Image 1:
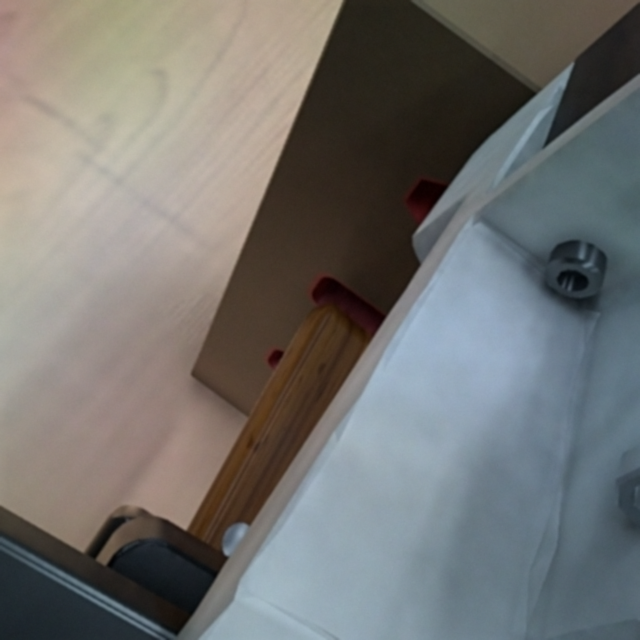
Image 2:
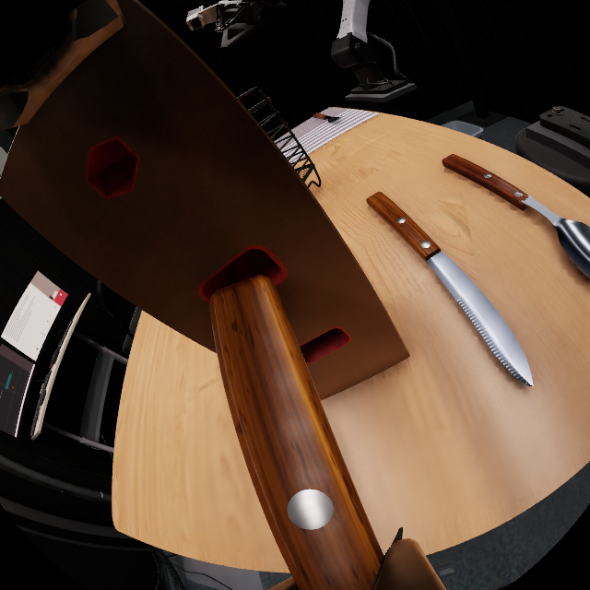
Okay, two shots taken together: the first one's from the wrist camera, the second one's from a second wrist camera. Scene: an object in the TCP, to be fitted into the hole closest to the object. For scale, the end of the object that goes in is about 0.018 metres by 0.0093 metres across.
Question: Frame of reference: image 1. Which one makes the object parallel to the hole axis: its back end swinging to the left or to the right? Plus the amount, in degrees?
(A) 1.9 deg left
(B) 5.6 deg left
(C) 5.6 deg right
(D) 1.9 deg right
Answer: B
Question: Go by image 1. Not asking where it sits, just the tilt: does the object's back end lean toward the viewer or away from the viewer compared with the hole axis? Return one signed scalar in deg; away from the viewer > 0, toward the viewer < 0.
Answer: 7.0
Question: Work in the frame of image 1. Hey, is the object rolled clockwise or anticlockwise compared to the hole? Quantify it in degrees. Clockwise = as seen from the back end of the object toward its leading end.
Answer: Clockwise, 24.2 deg
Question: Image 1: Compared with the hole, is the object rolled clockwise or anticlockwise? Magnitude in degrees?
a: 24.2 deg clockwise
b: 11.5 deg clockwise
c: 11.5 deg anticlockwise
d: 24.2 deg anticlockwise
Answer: a
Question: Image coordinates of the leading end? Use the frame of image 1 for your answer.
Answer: (350, 319)
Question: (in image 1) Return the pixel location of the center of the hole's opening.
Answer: (355, 314)
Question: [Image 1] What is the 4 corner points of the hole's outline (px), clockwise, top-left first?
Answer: (324, 271), (407, 331), (383, 354), (307, 298)
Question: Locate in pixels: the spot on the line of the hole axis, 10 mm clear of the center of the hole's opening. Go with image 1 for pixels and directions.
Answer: (333, 345)
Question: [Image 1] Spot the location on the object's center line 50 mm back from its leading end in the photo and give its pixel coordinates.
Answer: (242, 513)
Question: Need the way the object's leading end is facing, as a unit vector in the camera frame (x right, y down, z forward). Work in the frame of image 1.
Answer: [0.46, -0.80, 0.38]
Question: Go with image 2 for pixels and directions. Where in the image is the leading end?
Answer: (240, 287)
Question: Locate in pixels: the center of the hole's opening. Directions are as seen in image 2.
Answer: (241, 283)
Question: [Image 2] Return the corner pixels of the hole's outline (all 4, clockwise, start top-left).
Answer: (196, 290), (256, 243), (288, 275), (230, 314)
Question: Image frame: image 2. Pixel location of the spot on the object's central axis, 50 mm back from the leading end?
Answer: (302, 479)
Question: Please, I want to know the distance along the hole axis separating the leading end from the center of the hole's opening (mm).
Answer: 2.1 mm
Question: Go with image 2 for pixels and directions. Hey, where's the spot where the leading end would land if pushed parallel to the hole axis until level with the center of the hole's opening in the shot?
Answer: (240, 283)
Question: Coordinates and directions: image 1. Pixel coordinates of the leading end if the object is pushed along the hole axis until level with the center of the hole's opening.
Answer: (355, 313)
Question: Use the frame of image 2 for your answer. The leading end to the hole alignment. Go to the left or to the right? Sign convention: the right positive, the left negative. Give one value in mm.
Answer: 0.4
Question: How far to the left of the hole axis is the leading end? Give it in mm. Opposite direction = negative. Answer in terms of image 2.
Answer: 0.4
